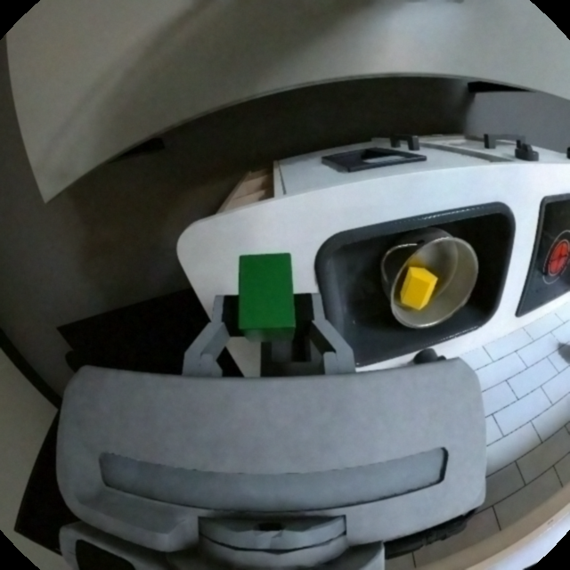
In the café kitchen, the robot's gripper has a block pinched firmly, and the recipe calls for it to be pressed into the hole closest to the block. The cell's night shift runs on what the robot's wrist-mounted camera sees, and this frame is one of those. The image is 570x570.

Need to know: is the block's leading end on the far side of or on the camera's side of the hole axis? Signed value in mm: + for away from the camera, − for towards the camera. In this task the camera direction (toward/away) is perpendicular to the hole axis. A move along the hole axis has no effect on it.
-3.8
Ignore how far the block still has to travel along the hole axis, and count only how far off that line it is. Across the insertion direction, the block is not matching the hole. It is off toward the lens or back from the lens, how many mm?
Toward the lens, 3.8 mm.
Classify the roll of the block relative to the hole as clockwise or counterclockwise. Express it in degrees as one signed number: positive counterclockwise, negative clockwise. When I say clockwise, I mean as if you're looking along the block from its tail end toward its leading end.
+2
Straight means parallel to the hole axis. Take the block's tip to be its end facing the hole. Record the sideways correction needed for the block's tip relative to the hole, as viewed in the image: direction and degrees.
Left, 3°
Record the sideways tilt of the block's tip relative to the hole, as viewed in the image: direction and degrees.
Right, 3°
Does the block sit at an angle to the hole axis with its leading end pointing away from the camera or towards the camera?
Away
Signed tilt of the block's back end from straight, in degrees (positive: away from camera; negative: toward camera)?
-16°
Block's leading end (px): (269, 310)
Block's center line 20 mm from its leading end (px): (267, 300)
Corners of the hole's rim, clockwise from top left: (271, 313), (307, 314), (311, 361), (271, 361)
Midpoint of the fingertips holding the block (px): (268, 298)
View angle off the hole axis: 27 degrees
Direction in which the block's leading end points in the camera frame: [0.00, 0.37, 0.93]
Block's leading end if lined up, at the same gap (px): (296, 309)
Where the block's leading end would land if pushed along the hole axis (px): (268, 338)
